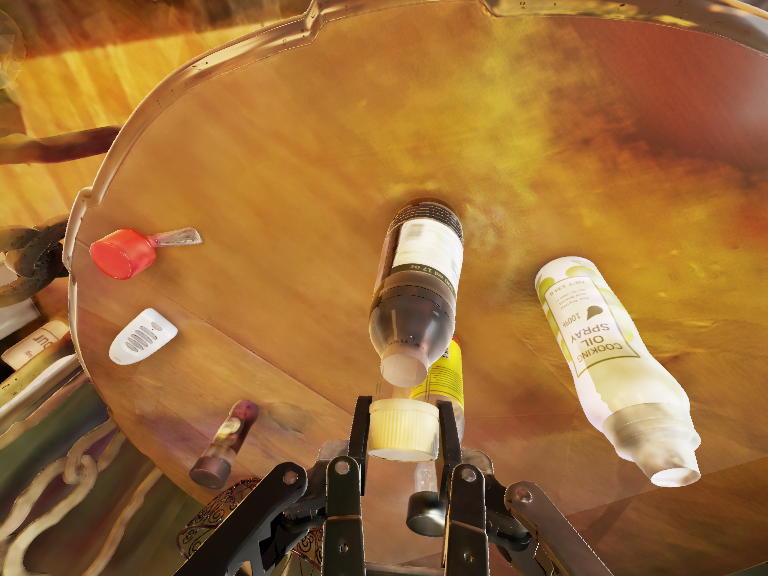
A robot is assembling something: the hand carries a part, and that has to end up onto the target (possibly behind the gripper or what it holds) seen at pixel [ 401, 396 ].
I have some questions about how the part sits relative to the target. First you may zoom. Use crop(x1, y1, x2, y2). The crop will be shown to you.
crop(350, 340, 470, 460)
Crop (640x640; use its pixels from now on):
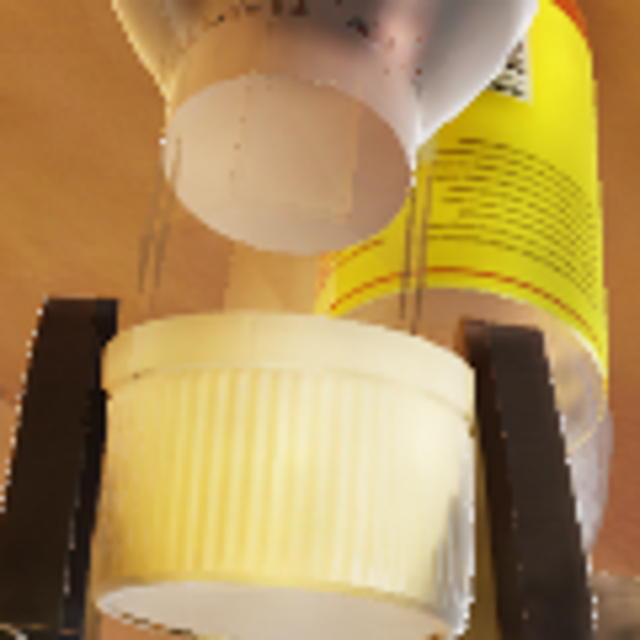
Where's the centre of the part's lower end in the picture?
[287, 372]
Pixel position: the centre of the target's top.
[277, 300]
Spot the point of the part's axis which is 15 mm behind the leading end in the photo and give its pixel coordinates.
[277, 553]
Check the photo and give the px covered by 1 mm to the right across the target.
10.8
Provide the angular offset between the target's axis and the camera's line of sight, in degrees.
51
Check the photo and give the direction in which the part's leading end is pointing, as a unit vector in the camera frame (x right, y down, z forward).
[0.08, -0.82, 0.57]
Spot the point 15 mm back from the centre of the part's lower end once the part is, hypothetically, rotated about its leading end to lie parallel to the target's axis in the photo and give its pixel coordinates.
[267, 524]
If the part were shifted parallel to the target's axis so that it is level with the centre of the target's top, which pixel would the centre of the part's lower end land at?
[296, 298]
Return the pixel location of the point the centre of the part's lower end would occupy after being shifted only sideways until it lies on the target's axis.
[266, 373]
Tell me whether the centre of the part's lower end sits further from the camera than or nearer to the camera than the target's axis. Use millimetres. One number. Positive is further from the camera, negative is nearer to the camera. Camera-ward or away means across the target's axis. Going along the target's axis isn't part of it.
-0.7
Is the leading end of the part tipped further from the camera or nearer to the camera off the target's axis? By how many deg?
22° nearer
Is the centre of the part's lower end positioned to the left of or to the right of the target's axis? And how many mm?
1.8 mm right
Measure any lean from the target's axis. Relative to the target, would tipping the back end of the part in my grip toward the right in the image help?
No
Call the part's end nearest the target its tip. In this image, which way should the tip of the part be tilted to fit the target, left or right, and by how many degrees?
Right, 5 degrees
